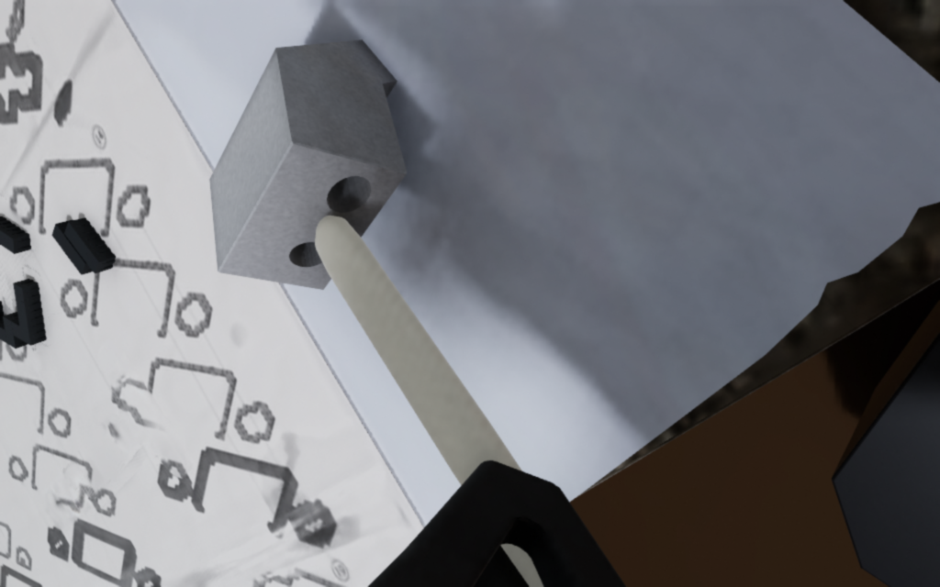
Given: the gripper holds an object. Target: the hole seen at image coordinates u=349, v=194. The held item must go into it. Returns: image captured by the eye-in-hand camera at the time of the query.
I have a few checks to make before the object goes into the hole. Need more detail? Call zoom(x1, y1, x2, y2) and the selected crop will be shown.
zoom(170, 120, 460, 410)
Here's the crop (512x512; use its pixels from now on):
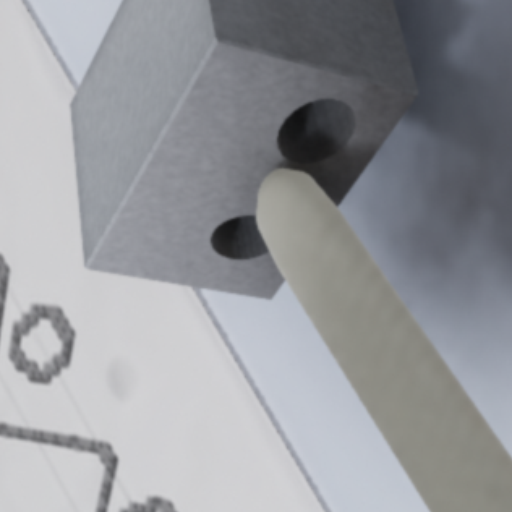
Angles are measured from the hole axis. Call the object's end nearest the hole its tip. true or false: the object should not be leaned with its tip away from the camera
true
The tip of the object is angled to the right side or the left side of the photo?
It is angled to the left side.
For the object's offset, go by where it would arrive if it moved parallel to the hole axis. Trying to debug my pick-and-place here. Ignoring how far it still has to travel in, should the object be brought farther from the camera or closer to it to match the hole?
Closer
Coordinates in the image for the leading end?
(275,189)
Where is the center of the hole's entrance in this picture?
(316,131)
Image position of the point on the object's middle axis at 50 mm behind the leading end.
(429,420)
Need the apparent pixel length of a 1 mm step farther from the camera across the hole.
5.0
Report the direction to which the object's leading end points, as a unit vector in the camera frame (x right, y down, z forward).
[-0.47, -0.59, 0.65]
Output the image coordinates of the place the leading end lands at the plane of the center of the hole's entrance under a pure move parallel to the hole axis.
(273,178)
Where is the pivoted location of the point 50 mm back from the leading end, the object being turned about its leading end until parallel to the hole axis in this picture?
(335,501)
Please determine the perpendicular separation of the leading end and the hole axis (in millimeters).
11 mm
